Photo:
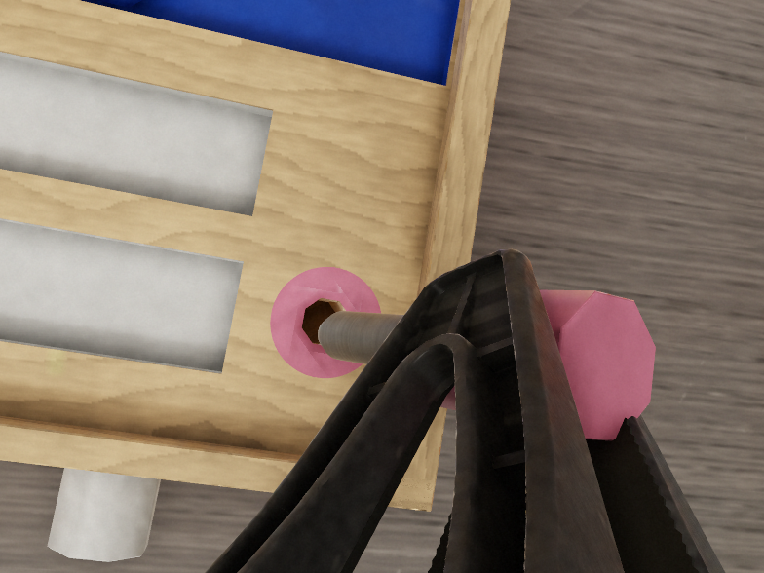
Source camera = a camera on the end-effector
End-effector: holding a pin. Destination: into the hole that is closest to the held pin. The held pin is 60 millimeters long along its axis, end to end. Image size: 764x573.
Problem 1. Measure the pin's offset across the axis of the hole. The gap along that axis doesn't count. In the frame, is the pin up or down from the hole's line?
It's down from the line in the frame.
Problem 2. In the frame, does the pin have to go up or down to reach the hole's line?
It has to go up in the frame.
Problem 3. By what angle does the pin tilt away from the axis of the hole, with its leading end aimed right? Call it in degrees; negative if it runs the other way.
-24
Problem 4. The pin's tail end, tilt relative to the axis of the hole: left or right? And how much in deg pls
Right, 24°
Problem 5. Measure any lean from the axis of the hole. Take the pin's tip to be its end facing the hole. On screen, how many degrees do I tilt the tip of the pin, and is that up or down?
3°, down
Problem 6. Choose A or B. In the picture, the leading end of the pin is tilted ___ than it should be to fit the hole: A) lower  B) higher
B
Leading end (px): x=330, y=333
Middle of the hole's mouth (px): x=326, y=322
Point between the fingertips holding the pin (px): x=515, y=335
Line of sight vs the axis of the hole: 4°
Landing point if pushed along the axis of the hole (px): x=321, y=332
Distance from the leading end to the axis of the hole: 2 mm
